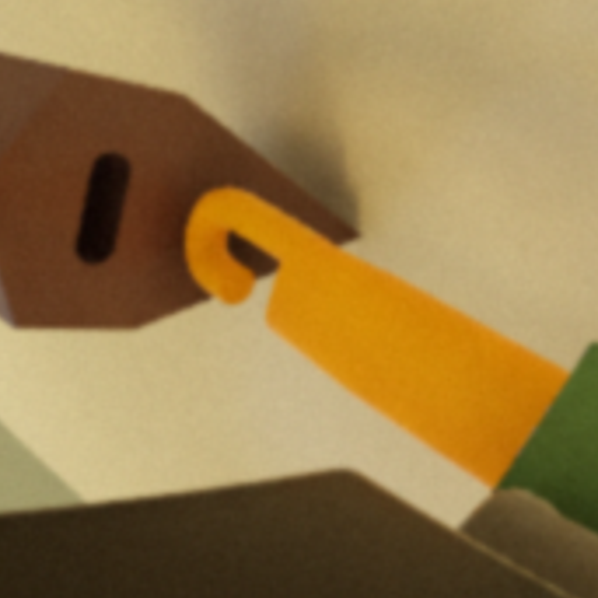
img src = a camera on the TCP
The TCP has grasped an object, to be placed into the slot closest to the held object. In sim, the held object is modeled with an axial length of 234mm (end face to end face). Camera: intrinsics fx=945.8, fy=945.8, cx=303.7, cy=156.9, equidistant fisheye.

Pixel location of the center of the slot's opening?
(103, 208)
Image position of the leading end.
(196, 219)
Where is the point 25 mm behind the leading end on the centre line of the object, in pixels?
(295, 283)
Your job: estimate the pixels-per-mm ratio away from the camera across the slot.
5.2
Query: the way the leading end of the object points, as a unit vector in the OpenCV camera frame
[-0.64, -0.32, 0.70]
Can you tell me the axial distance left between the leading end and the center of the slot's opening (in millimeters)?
2.9
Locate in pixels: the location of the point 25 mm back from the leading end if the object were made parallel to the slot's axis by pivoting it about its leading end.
(307, 261)
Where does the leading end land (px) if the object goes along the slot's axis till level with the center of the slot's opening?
(185, 215)
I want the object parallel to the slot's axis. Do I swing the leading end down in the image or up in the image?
down
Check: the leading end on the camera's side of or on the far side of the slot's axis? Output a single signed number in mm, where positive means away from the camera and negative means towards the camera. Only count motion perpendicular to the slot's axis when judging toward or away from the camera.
16.2
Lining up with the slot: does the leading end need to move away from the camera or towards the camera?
towards
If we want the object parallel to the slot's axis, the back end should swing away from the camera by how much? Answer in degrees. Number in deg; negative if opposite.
1.1
